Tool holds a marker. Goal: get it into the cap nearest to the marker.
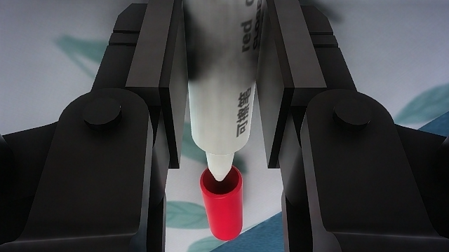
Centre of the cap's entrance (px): (220, 178)
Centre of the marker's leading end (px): (219, 177)
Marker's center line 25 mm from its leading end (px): (220, 134)
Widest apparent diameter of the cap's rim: 36 px
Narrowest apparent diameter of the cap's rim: 30 px
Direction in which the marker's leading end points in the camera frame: [-0.02, 0.65, 0.76]
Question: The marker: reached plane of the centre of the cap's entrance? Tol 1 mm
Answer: Yes
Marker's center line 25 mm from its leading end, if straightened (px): (214, 132)
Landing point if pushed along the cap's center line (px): (219, 179)
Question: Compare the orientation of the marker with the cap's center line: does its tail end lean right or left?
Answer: Right
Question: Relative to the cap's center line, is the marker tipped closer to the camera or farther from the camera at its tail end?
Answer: Closer
